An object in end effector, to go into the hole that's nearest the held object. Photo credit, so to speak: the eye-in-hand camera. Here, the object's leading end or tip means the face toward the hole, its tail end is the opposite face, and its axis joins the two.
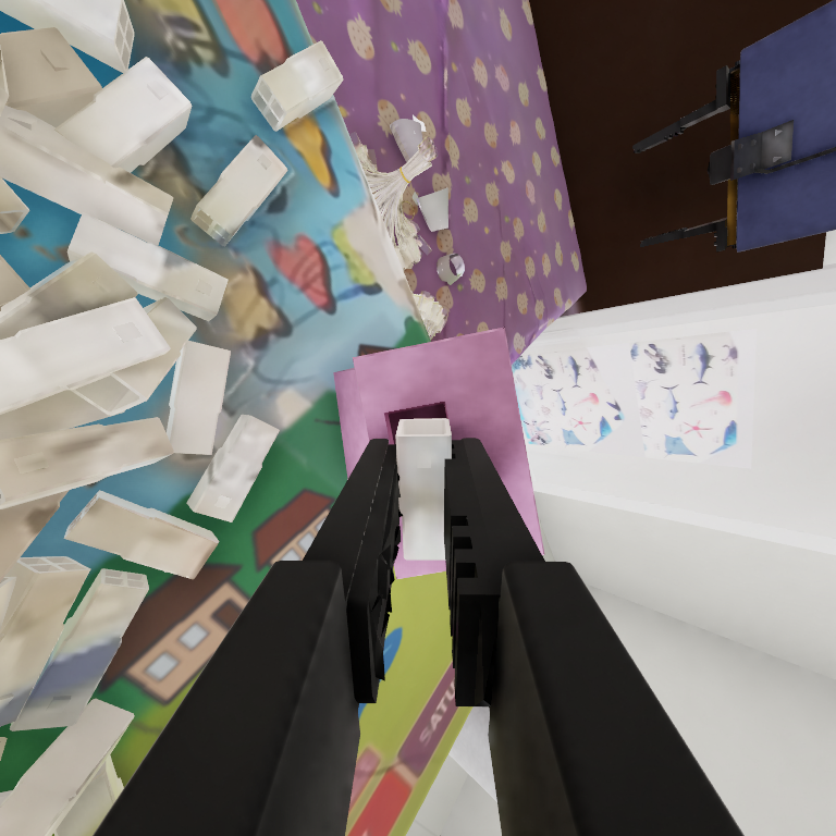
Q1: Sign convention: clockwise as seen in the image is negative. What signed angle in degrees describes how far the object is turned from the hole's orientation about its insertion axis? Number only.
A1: -10
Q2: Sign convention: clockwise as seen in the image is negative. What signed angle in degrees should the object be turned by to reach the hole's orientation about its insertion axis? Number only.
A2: 10
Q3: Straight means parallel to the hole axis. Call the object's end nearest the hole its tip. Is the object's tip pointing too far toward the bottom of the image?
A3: No
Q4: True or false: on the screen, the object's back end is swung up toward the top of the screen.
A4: False
